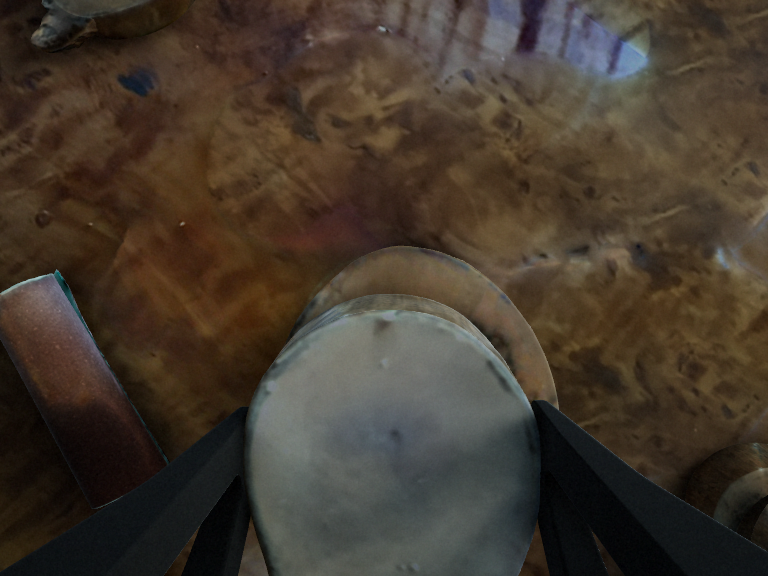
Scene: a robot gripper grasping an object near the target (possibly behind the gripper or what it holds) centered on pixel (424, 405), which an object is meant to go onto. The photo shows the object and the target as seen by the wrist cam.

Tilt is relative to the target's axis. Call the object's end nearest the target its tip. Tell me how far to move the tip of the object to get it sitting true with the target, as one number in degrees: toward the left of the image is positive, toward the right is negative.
6°
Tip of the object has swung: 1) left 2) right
2
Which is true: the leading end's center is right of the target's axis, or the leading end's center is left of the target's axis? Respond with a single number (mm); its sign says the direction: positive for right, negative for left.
-13.0
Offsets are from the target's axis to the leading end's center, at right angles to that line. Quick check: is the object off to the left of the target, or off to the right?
It's off to the left.
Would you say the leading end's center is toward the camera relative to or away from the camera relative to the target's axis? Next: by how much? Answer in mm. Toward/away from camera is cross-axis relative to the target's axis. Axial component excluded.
5.4 mm away
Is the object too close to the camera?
No.
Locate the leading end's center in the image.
(383, 448)
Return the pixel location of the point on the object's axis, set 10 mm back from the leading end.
(382, 465)
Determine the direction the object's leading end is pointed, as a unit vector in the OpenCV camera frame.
[0.03, -0.04, 1.00]
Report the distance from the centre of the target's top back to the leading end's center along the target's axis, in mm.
3.9
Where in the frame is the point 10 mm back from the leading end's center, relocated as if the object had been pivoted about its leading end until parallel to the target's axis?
(386, 463)
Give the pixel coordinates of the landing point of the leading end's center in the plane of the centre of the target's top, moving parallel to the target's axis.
(382, 443)
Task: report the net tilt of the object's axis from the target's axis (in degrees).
6
